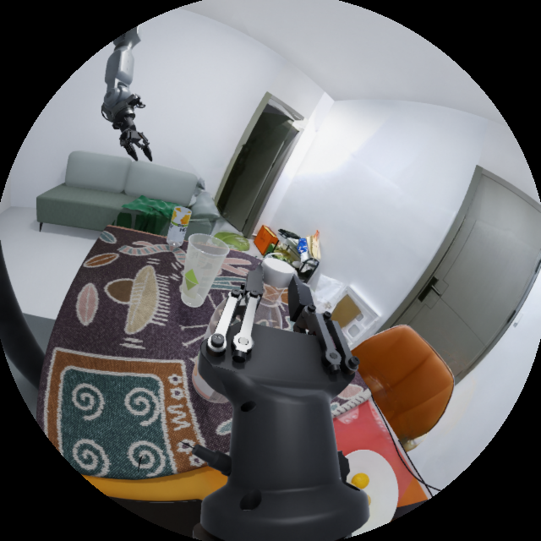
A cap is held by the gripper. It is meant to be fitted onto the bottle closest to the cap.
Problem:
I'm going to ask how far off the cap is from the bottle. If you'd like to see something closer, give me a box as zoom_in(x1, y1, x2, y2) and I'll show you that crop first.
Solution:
zoom_in(210, 230, 310, 330)
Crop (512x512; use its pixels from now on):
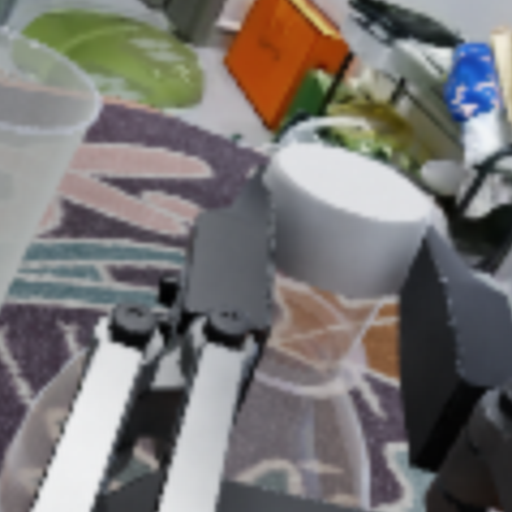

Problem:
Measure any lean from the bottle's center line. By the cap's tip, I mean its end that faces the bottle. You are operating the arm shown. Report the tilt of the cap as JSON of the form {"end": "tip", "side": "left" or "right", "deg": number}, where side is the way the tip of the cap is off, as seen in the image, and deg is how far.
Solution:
{"end": "tip", "side": "right", "deg": 7.1}

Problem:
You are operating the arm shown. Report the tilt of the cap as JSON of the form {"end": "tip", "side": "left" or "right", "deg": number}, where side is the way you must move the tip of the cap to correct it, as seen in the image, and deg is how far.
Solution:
{"end": "tip", "side": "left", "deg": 7.1}

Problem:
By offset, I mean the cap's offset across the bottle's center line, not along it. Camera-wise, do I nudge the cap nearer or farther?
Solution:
nearer

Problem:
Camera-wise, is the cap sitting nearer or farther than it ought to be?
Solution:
farther
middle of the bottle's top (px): [286, 322]
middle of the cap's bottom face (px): [326, 251]
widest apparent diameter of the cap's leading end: 167 px
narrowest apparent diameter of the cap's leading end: 70 px
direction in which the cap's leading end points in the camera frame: [-0.32, 0.86, 0.38]

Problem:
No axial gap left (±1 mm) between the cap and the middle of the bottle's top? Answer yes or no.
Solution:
no
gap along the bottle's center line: 16.5 mm
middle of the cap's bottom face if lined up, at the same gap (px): [322, 257]
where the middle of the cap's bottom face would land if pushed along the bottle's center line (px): [291, 315]
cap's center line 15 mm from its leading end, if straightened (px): [361, 187]
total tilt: 7.2°
